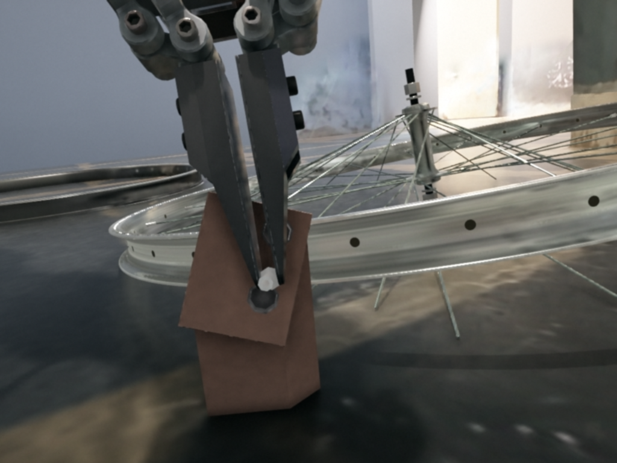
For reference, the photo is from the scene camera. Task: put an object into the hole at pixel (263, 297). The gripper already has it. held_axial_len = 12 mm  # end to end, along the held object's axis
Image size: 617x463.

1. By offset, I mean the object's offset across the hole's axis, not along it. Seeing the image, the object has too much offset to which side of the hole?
The right
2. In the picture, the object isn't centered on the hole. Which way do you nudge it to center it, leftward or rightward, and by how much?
Leftward, 2.2 mm
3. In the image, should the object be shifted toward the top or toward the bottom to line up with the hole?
Toward the bottom
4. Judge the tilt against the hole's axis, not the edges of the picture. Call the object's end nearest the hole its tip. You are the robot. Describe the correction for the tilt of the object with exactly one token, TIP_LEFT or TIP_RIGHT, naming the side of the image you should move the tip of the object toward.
TIP_LEFT
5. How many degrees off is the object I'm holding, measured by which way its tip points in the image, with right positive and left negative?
7°
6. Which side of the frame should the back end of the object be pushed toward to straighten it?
Right
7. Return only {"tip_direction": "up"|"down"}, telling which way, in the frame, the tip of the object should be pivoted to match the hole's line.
{"tip_direction": "down"}
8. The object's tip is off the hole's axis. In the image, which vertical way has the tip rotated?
Up
